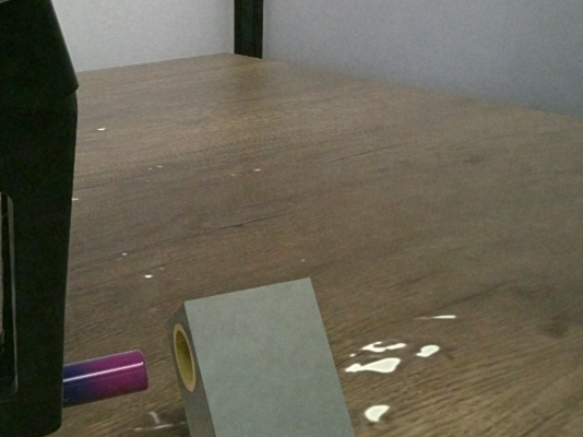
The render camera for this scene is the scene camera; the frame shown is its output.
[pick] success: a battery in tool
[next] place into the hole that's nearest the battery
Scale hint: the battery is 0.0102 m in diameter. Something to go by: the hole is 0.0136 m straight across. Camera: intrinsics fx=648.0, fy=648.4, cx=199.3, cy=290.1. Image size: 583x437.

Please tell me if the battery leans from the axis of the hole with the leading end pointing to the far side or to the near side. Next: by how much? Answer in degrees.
1° to the near side

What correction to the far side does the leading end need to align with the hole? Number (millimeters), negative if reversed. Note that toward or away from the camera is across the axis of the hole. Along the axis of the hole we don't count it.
-2.6

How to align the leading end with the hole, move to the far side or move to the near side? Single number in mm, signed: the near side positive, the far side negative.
2.6
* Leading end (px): [144, 369]
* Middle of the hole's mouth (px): [184, 357]
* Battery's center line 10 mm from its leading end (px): [104, 378]
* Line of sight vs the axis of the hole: 76°
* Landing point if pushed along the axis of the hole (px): [182, 361]
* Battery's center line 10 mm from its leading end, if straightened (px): [104, 378]
